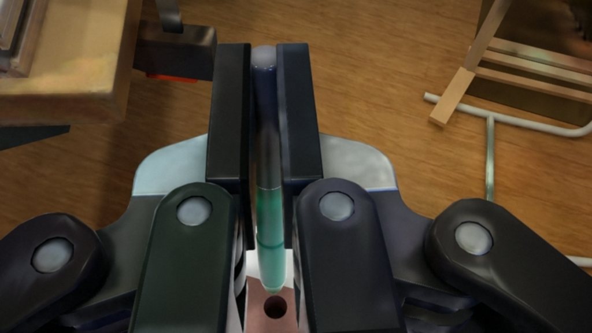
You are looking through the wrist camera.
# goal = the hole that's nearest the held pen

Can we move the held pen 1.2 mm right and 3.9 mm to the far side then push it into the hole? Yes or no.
No. Swing the held pen's tail end 2° right and 6° to the near side, pivoting on its leading end. Then make that move, and guide it straight in.
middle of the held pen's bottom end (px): (273, 291)
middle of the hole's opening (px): (275, 307)
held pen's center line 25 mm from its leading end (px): (272, 260)
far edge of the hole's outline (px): (276, 295)
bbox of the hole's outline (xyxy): [263, 295, 287, 318]
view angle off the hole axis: 16°
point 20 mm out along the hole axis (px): (276, 293)
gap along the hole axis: 34.8 mm
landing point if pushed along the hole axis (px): (272, 315)
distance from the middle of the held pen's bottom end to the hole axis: 4.0 mm
